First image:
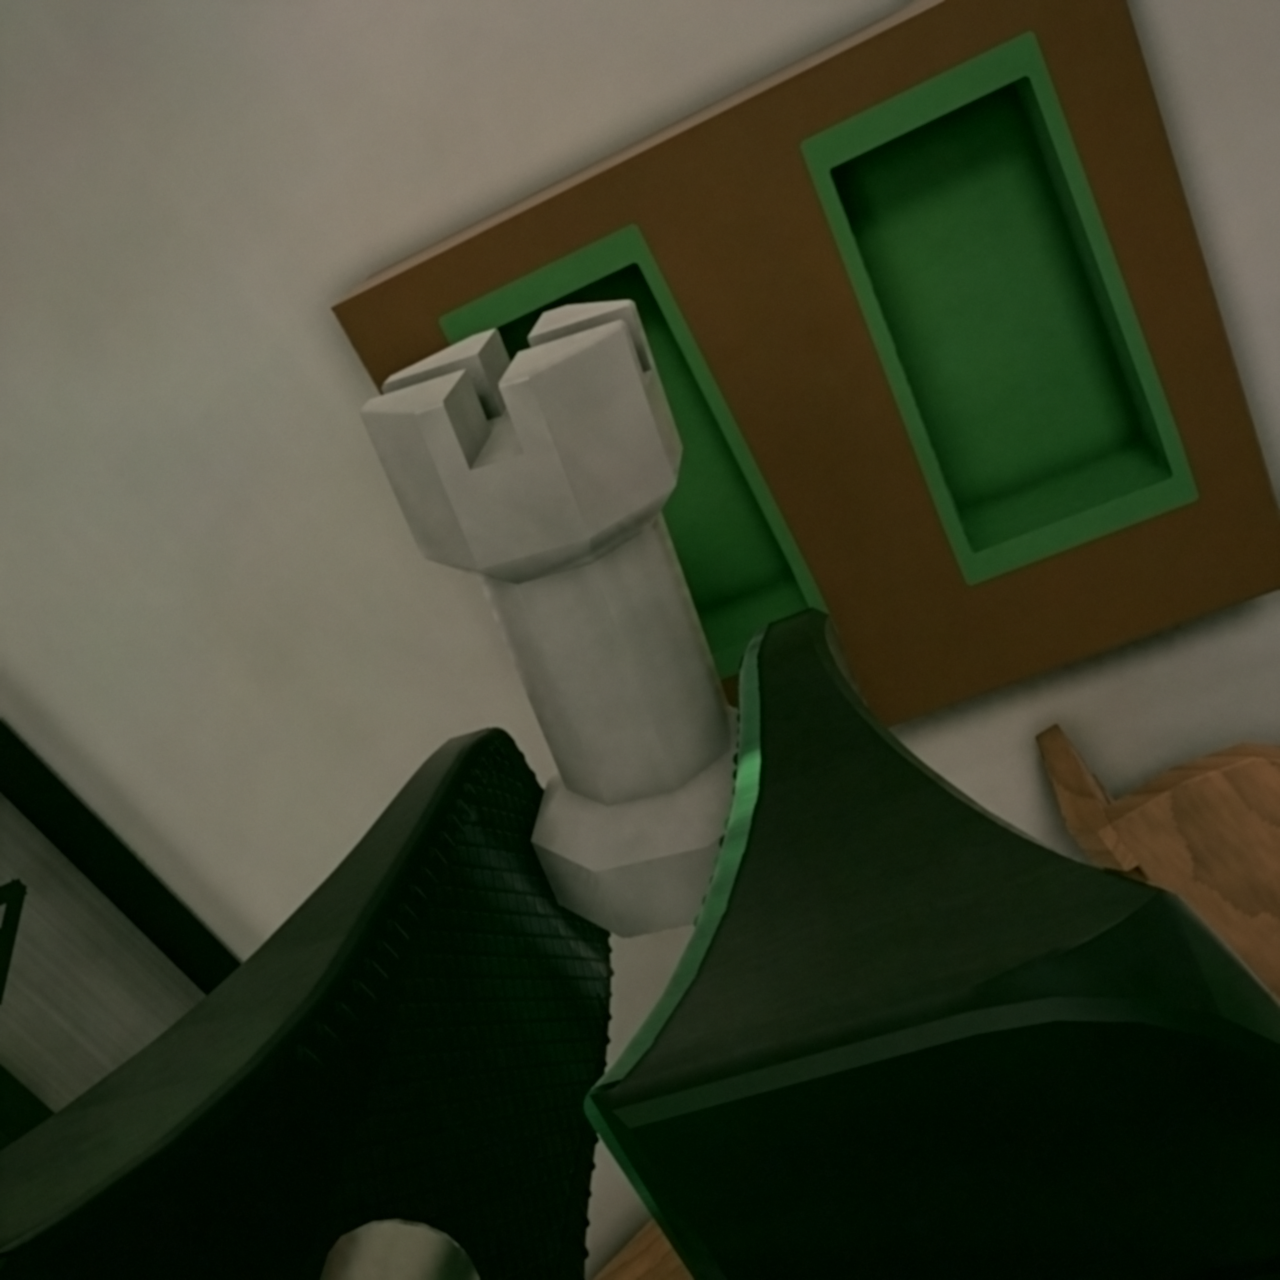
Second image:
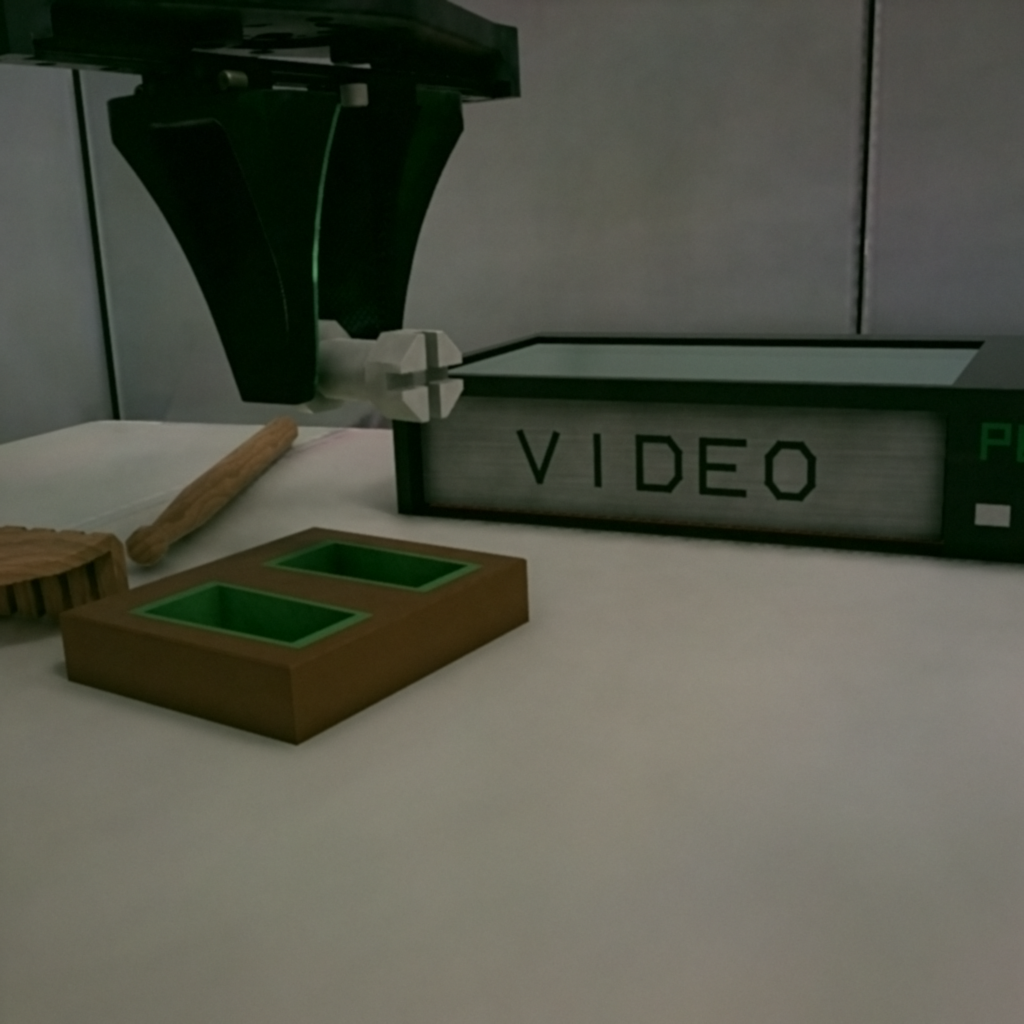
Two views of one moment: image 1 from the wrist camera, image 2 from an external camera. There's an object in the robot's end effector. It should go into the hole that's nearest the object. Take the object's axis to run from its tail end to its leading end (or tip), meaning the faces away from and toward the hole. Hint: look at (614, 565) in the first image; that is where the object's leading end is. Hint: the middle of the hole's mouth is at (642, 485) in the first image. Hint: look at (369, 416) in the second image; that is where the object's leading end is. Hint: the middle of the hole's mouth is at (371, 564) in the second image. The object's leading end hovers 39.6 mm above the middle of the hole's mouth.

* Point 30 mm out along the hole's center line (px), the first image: (615, 597)
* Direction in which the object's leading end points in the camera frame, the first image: [0.09, -0.45, 0.89]
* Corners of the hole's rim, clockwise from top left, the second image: (274, 564), (334, 542), (471, 564), (414, 589)
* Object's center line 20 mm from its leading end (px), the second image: (364, 333)
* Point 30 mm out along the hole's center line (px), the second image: (363, 449)
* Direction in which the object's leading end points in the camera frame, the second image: [0.04, 0.97, 0.25]
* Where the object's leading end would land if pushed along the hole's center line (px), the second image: (380, 572)
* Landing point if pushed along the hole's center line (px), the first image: (650, 422)
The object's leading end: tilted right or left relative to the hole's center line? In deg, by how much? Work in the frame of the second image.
0 degrees
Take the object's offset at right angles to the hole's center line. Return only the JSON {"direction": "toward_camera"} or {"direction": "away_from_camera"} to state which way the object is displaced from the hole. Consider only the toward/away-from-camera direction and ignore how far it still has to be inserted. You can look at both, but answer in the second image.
{"direction": "toward_camera"}
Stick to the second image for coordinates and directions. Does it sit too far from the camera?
No.
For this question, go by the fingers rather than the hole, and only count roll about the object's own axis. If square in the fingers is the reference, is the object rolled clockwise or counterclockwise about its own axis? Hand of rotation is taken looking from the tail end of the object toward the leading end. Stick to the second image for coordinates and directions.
Clockwise
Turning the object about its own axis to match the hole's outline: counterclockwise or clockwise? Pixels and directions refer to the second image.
Counterclockwise
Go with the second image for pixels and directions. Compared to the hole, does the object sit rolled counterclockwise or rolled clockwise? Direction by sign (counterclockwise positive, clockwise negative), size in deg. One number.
-7
